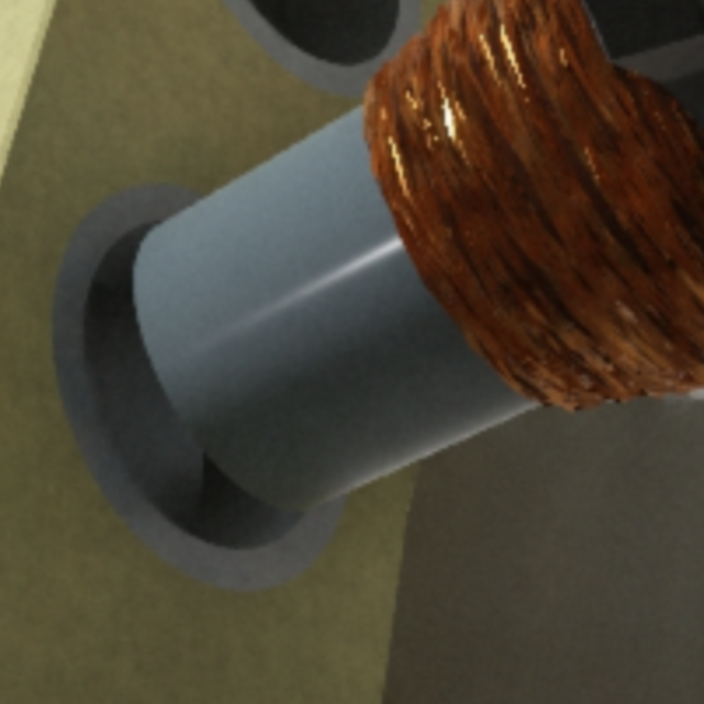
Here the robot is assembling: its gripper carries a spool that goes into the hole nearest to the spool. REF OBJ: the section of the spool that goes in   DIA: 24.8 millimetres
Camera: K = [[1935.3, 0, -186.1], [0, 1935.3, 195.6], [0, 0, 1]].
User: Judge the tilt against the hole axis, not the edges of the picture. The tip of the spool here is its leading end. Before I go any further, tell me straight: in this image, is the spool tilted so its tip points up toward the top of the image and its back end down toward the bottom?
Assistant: No

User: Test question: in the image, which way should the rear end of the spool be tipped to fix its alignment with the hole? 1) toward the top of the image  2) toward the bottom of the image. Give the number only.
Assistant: 2

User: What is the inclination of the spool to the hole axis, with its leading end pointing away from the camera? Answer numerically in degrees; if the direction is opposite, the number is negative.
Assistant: -10.9

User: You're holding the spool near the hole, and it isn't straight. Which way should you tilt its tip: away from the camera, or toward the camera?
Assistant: away
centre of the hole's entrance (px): (209, 380)
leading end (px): (238, 362)
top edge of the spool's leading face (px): (166, 222)
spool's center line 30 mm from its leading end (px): (581, 184)
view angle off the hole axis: 50.0°
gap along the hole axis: 3.7 mm
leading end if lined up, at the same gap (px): (243, 368)
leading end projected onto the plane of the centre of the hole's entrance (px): (204, 374)
